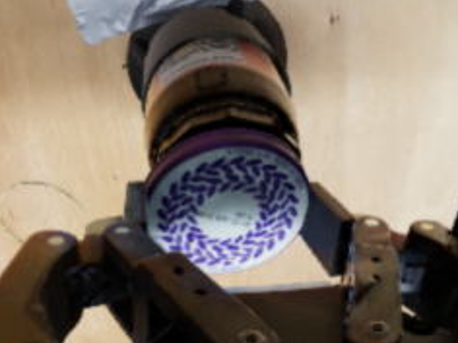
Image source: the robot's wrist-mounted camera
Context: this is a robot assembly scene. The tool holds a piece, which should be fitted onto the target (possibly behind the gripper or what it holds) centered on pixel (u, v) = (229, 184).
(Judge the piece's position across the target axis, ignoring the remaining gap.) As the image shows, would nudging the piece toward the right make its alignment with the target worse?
No
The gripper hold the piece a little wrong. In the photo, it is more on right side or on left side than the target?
Left side
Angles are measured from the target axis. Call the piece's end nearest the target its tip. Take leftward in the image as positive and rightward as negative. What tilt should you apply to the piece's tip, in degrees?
-4°
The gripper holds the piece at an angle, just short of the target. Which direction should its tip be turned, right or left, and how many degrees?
Right, 4 degrees
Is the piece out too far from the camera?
Yes
